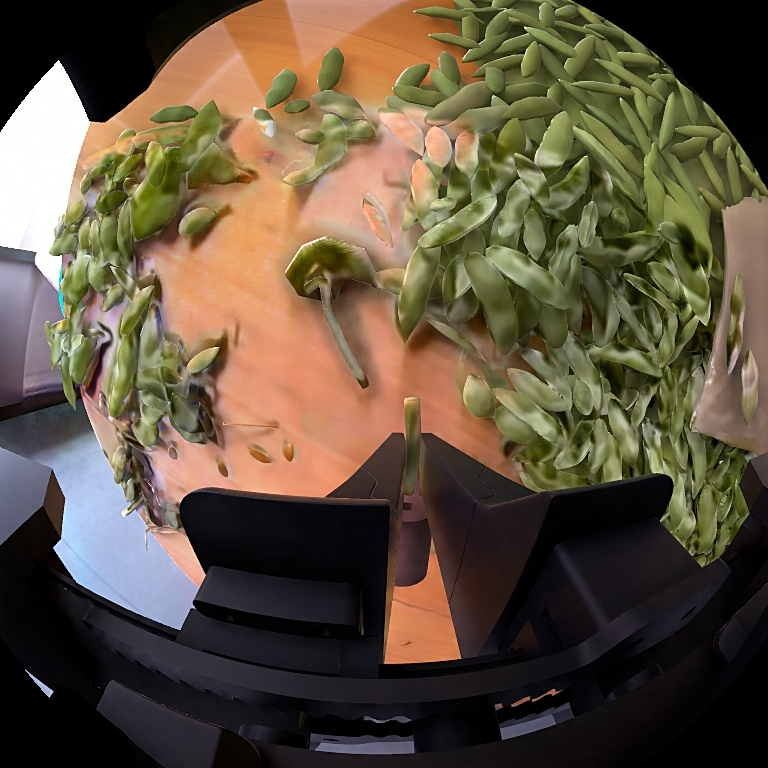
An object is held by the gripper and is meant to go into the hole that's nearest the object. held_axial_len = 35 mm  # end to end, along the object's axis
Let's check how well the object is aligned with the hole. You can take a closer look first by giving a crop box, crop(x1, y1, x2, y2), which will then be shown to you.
crop(330, 420, 470, 560)
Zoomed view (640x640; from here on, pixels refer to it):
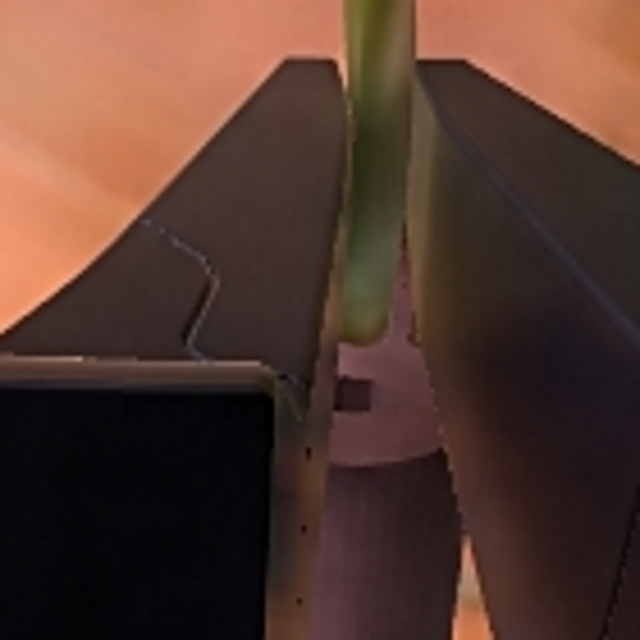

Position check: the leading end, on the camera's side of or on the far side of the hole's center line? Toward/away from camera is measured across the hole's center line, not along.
Camera's side

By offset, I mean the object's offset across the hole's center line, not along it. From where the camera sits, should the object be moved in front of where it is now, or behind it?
behind

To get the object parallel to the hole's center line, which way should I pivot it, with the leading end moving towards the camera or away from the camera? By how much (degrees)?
Towards, 0.7°

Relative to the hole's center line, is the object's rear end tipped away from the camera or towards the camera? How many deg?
Towards, 0.7°

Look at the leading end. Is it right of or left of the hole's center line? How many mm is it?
Right, 0.4 mm
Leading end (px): x=357, y=332
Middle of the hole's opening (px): x=348, y=394
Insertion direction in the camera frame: [-0.03, 0.99, 0.15]
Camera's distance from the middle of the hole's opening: 12.4 cm
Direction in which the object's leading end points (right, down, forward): [-0.02, 0.99, 0.16]
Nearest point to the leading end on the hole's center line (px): x=354, y=307
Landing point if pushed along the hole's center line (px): x=350, y=422
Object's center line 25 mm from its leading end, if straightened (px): x=376, y=29
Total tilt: 0.9°
